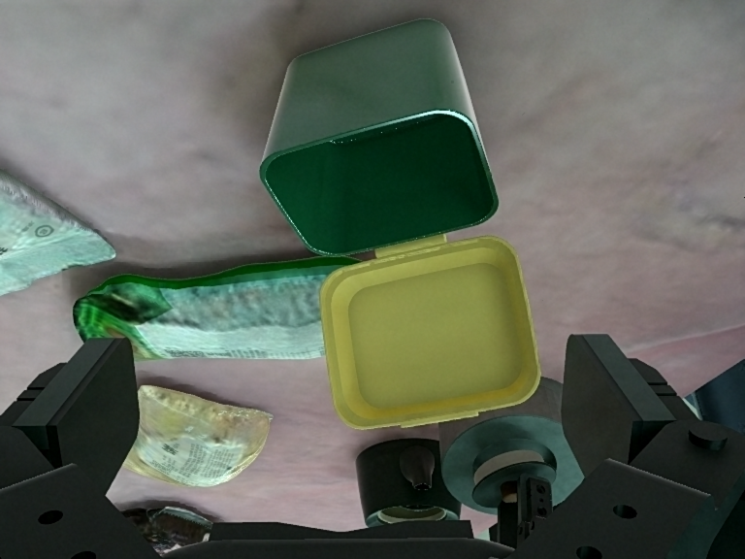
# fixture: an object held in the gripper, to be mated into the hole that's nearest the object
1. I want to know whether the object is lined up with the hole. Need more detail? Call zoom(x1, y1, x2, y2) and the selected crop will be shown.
zoom(430, 370, 600, 540)
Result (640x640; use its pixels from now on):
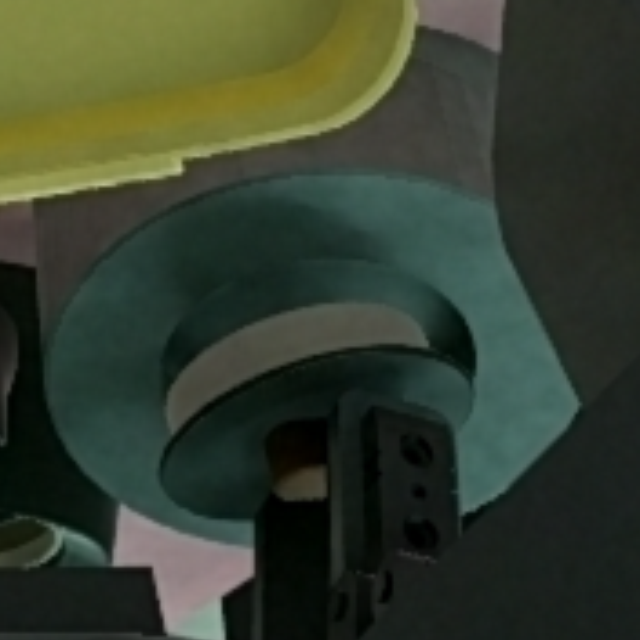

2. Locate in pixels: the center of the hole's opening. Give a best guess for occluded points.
(317, 372)

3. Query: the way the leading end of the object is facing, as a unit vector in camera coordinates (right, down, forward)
[-0.20, -0.71, 0.67]

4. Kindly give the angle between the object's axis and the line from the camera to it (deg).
64°

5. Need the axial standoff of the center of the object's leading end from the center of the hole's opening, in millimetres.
15.2 mm

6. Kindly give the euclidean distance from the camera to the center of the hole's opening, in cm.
57.6 cm

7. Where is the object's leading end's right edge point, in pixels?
(423, 335)

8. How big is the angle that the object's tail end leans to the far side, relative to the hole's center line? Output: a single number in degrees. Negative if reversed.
16

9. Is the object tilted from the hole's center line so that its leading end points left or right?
Left

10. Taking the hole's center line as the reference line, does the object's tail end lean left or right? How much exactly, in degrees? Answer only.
Right, 10°

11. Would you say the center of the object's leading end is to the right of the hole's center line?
No

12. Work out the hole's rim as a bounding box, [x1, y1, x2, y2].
[159, 258, 475, 479]

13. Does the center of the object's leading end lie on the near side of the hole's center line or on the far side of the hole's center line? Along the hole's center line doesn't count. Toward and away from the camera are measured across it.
Near side

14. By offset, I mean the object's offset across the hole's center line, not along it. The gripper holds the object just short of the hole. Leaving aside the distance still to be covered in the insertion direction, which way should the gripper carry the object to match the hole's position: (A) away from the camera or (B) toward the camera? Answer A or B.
A

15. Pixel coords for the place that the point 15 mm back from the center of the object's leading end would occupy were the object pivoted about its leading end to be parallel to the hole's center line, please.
(304, 436)
